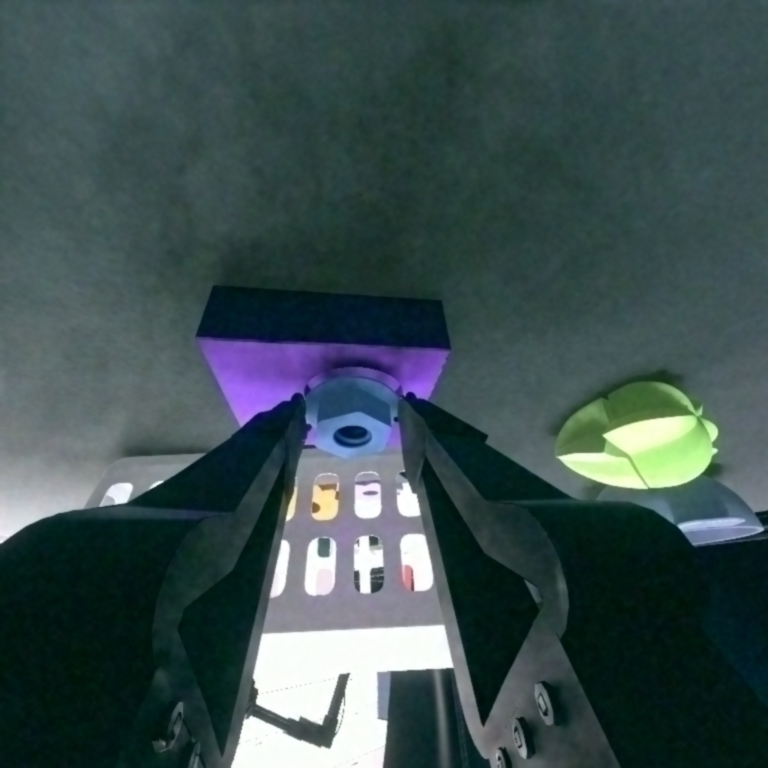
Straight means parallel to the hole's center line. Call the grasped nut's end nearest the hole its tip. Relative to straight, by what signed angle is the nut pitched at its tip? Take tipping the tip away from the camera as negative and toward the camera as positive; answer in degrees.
-10°
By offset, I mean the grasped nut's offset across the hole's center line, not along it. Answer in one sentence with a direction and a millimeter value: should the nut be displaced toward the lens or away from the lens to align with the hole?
It should be displaced 9 mm away from the lens.
